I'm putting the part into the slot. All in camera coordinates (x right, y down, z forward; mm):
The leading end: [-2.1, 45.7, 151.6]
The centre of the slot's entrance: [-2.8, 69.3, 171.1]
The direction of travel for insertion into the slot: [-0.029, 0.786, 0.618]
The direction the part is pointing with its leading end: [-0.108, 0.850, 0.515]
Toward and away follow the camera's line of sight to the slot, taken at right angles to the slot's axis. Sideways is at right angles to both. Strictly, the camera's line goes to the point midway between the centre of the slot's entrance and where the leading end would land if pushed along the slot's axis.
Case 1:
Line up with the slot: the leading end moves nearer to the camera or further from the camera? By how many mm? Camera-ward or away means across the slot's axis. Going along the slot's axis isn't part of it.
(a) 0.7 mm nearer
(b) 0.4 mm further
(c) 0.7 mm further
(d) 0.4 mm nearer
c

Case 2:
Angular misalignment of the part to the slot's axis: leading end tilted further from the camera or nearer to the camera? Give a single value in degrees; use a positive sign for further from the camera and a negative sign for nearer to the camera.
-7

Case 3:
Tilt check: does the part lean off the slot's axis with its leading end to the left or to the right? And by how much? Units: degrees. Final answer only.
4° left
